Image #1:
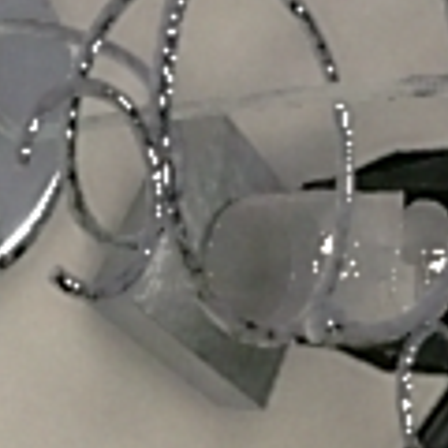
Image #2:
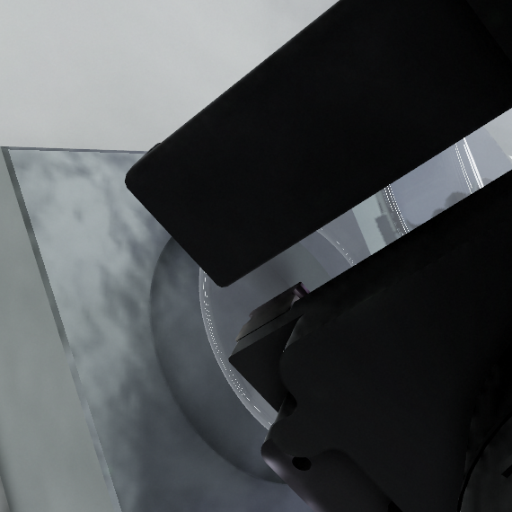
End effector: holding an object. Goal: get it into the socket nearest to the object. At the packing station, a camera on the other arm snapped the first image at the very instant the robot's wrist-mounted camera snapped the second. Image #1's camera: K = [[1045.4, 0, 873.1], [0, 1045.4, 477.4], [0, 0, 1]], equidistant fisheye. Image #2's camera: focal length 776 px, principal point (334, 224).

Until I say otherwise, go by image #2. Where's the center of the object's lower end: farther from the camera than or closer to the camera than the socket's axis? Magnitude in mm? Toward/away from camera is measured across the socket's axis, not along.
farther, 3.7 mm
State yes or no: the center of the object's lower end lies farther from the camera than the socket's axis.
yes
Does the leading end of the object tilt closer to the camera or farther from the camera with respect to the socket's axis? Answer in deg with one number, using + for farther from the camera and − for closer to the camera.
-1
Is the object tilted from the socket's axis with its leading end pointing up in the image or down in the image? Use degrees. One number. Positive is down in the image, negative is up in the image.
0
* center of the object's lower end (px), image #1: (252, 263)
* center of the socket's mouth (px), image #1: (243, 267)
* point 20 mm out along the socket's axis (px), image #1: (270, 267)
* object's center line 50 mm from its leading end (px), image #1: (324, 262)
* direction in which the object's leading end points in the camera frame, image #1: [-0.98, -0.09, 0.16]
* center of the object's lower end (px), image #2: (305, 323)
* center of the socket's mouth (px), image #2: (270, 338)
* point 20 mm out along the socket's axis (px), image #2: (324, 309)
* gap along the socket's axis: 9.7 mm
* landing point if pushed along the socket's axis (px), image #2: (279, 336)
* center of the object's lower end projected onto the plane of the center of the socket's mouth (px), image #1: (239, 263)
